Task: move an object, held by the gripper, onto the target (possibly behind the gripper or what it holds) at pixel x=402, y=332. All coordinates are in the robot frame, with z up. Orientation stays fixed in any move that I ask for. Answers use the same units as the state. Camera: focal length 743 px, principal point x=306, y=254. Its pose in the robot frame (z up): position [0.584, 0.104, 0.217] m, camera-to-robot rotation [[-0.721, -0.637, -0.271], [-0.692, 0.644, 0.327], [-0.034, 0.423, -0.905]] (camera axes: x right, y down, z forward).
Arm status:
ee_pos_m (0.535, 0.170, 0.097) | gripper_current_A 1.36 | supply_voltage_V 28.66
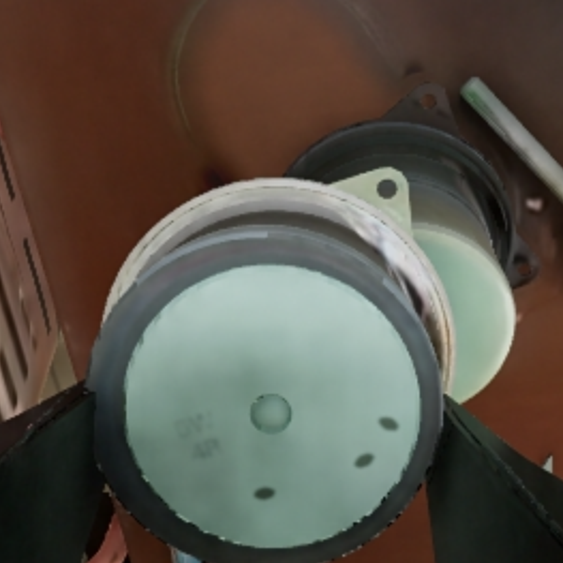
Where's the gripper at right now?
(0.535, 0.170, 0.097)
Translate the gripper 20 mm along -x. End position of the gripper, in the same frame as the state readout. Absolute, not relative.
(0.515, 0.170, 0.097)
